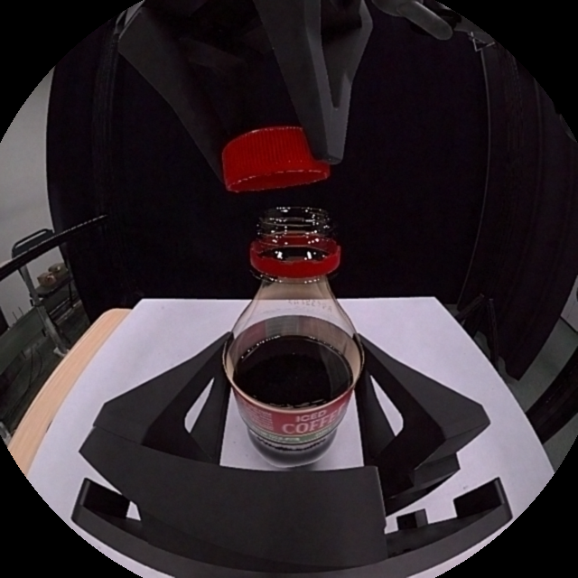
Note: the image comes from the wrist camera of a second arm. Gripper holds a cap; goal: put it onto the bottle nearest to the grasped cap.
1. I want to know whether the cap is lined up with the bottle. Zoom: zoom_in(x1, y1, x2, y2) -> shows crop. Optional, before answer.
zoom_in(190, 100, 380, 290)
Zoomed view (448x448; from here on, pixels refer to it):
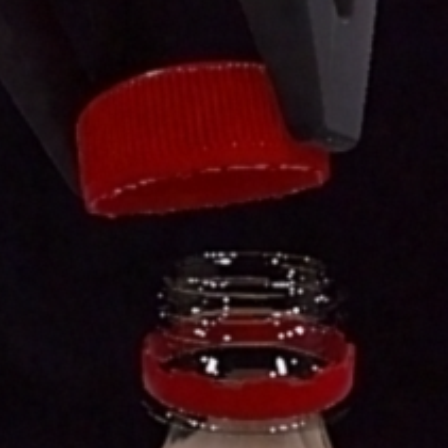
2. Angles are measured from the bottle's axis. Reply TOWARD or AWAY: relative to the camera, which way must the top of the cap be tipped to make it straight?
TOWARD
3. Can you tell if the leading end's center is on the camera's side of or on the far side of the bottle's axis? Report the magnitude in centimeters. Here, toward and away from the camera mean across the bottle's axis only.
0.46 cm to the camera's side
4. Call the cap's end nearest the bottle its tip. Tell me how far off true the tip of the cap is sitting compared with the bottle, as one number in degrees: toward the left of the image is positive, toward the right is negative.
-7°
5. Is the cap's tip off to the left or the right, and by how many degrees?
The right, 7°
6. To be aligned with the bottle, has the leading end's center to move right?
yes
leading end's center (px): (208, 195)
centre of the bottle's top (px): (249, 265)
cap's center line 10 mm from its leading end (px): (198, 119)
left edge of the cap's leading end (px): (90, 215)
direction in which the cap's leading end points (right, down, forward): [0.13, 0.94, 0.33]
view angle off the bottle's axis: 80°
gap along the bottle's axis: 0.97 cm
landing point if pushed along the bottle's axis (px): (209, 271)
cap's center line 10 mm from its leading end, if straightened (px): (207, 116)
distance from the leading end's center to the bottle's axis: 0.69 cm
